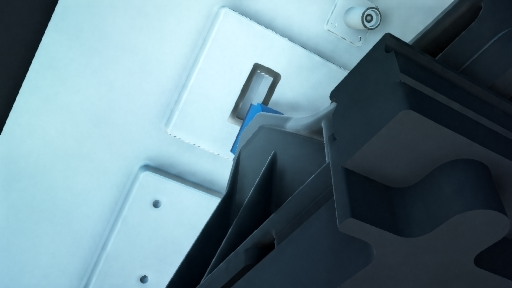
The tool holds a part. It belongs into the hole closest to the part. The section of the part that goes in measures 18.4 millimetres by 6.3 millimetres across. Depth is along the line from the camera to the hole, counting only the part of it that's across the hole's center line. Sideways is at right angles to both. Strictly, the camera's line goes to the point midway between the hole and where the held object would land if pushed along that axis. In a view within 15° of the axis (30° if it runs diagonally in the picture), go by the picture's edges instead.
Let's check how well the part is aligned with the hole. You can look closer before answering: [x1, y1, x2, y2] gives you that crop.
[160, 30, 320, 190]
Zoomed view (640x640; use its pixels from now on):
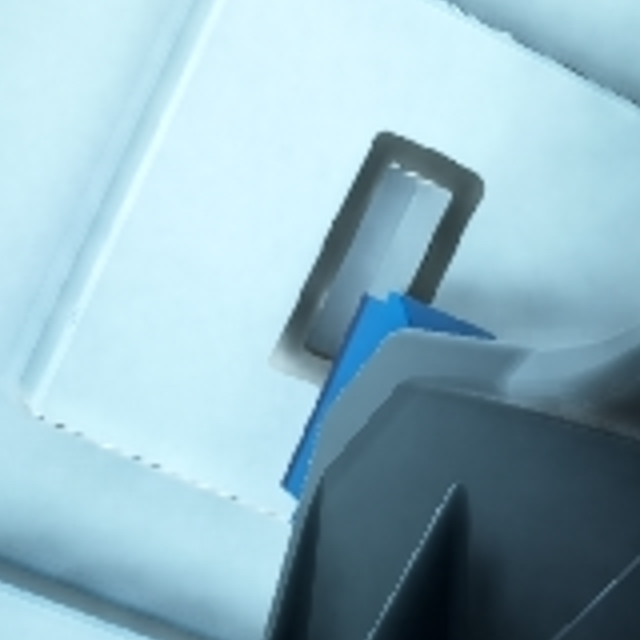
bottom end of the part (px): (353, 402)
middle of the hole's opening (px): (379, 270)
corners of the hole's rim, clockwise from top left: (390, 159), (458, 193), (369, 380), (300, 349)
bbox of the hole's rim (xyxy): [300, 159, 458, 380]
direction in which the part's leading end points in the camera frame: [-0.30, -0.23, 0.93]
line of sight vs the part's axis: 21°
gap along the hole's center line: 0.0150 m
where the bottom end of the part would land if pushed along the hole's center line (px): (306, 369)

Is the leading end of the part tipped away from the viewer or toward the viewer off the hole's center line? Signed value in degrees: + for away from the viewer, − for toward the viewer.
0

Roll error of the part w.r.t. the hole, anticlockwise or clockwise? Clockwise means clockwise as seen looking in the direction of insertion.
anticlockwise

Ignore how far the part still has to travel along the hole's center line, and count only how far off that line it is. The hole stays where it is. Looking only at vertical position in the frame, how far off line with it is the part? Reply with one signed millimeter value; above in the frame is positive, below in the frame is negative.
-11.4 mm

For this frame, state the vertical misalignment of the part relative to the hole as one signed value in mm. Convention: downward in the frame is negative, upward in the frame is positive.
-11.4 mm

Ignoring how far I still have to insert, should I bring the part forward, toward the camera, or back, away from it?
I should bring it back.

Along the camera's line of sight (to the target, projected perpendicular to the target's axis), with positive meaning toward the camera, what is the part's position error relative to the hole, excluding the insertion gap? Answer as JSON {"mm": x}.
{"mm": 1.3}
